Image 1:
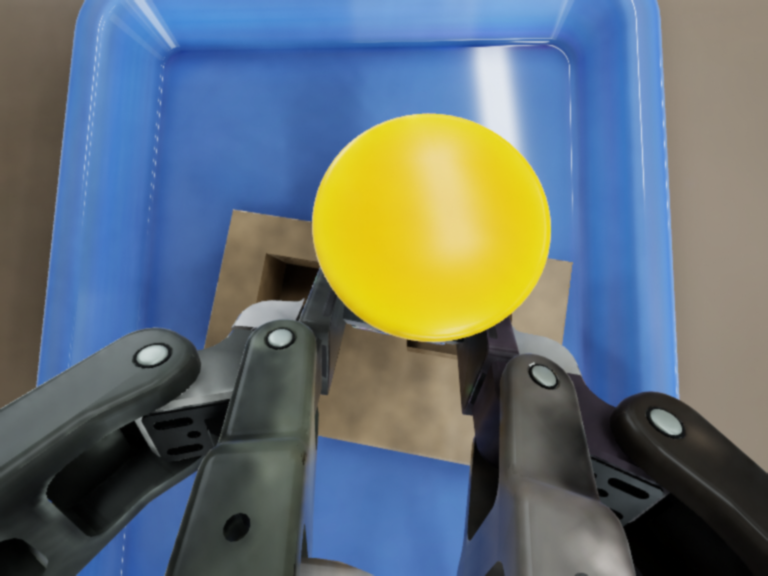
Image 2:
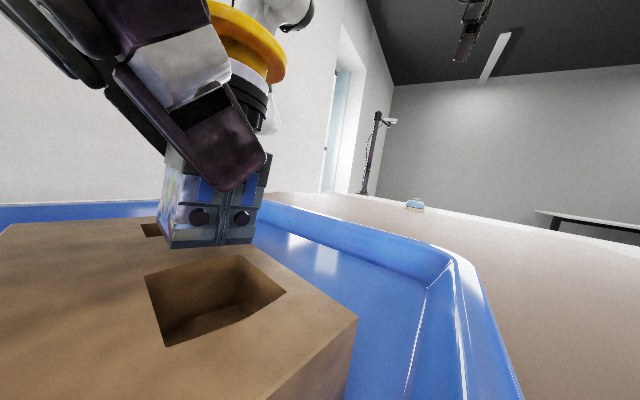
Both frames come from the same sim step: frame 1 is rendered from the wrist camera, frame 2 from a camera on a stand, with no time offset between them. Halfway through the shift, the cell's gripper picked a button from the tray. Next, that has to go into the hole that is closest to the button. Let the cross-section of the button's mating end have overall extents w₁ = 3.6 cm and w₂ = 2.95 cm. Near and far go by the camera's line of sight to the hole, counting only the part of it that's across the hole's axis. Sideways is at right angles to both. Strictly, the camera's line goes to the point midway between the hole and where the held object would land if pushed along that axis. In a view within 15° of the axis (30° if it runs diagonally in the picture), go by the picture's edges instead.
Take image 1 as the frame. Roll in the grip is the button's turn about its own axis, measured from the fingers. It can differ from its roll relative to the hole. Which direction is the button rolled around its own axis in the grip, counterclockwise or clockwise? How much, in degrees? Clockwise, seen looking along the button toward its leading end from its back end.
3° clockwise
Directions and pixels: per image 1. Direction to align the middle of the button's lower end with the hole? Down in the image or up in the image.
down
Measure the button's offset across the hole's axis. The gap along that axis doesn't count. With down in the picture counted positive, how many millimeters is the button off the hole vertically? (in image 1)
-6 mm
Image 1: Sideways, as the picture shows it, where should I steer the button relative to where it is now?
Further right
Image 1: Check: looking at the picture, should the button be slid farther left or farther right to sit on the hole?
Farther right
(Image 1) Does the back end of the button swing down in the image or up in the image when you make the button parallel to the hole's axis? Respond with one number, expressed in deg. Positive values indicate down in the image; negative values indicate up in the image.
6
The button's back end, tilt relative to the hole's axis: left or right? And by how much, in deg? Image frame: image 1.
3° right
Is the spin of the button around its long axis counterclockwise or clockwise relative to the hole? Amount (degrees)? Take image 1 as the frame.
1° clockwise
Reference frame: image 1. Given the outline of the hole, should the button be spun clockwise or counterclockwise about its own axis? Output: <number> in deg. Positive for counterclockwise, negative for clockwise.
1
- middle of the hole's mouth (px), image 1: [459, 315]
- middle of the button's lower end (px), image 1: [404, 298]
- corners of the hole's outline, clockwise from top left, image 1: [414, 264], [517, 281], [505, 368], [400, 349]
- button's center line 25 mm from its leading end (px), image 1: [408, 284]
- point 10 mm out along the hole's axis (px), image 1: [463, 315]
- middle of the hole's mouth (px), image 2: [216, 284]
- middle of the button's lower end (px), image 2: [203, 232]
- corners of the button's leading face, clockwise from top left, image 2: [155, 219], [222, 221], [254, 246], [171, 252]
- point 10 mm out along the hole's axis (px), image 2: [218, 257]
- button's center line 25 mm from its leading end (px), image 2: [215, 174]
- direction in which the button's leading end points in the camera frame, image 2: [-0.23, 0.97, 0.08]
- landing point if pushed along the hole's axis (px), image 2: [202, 258]
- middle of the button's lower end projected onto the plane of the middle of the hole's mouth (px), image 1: [404, 300]
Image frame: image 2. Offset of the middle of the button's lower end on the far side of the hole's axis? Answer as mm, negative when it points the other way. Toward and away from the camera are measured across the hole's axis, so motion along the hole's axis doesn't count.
22
